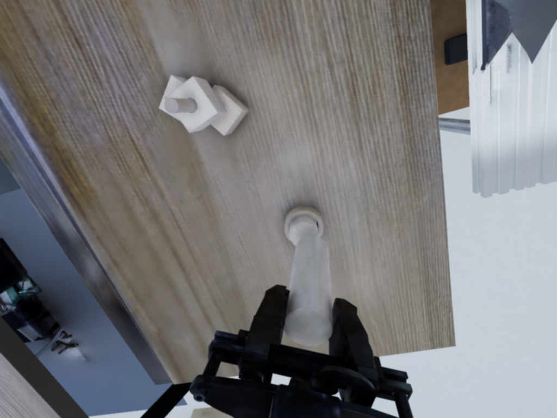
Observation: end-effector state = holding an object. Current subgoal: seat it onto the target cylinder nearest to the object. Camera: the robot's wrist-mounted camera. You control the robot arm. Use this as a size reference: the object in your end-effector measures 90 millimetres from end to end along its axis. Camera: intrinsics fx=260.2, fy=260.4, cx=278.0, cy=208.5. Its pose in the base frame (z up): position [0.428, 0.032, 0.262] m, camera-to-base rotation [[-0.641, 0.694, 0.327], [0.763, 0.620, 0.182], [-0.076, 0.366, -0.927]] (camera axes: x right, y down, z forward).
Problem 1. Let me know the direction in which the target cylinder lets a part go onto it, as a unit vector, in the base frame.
[0.00, 0.00, -1.00]

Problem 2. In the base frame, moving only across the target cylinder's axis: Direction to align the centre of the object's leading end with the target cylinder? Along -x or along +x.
+x

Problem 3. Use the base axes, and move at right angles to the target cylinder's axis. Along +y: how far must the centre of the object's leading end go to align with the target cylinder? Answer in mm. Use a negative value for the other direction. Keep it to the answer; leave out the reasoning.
-7

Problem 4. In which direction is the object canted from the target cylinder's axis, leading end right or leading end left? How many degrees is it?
4° right

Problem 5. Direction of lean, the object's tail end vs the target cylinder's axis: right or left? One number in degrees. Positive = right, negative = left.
-4

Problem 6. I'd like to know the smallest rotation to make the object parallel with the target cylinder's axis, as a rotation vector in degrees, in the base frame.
[-3, -3, 0]

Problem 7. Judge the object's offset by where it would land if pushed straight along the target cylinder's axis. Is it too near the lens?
No

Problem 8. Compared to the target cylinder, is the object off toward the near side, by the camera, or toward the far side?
Toward the far side, 3 mm.
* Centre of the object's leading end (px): (312, 250)
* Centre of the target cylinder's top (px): (303, 235)
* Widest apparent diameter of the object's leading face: 33 px
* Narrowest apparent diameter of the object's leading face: 28 px
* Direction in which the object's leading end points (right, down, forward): [0.15, -0.37, 0.92]
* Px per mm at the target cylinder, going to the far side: 0.9
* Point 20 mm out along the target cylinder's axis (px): (303, 245)
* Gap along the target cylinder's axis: 24 mm
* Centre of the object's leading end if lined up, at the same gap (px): (303, 247)
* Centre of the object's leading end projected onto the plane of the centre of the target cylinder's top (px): (310, 237)
